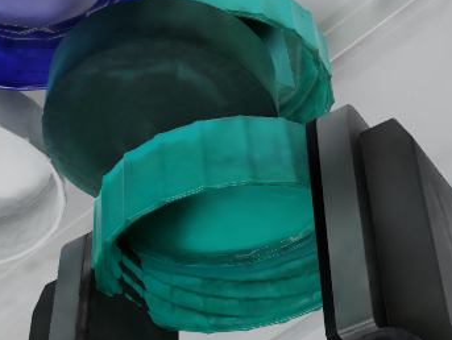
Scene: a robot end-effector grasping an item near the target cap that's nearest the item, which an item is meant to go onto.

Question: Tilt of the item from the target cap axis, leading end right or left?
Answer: Left

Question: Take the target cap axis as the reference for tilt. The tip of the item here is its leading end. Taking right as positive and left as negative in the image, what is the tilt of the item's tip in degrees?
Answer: -6°

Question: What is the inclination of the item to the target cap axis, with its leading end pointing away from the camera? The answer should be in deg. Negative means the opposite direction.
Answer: -9

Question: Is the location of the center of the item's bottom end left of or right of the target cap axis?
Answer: Right

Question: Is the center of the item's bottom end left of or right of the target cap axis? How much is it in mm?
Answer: 10 mm right
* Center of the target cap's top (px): (161, 133)
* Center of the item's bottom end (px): (228, 194)
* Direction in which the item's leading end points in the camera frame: [-0.12, -0.73, 0.67]
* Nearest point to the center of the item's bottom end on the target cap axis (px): (158, 195)
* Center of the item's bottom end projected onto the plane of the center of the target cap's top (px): (227, 132)
